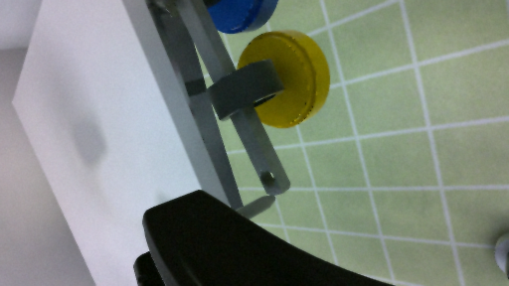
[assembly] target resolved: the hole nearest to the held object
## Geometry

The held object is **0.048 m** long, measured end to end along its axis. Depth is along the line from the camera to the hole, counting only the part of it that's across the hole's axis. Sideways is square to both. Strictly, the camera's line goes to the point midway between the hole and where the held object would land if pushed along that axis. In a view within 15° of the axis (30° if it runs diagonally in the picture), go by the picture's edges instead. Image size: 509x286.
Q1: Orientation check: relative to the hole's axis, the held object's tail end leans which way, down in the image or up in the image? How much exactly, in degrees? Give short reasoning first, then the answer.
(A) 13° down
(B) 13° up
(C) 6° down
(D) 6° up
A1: Leading end at (274, 197)
10 mm back along its center line: (256, 207)
If it were straight, that would be at (258, 209)
The difference has a component of 2.7 px up in the image
At about 2.68 px/mm, that's 2.7 / 2.68 = 1.0 mm
Its tail end leans asin(1.0 / 10) = 6° that way, so its leading end points down in the image
Answer: D
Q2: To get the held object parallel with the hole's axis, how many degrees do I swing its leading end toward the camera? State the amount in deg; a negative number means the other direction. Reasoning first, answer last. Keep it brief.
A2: If it were straight, the held object would be seen about 47° from end-on
It's seen about 49° from end-on
Its tail end leans 49 - 47 = 2° away from the camera, so its leading end points toward the camera
Answer: -2
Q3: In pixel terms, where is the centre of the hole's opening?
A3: (267, 178)
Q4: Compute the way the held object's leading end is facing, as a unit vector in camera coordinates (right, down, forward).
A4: [0.70, -0.25, 0.66]
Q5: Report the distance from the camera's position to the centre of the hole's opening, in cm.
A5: 13.4 cm
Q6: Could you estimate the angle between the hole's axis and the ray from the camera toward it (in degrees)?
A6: 46
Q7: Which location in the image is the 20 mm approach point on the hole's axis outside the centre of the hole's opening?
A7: (234, 200)
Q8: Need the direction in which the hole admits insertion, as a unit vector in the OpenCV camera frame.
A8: [0.63, -0.32, 0.71]
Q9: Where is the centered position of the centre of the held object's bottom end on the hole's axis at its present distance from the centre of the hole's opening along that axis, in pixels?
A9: (263, 181)
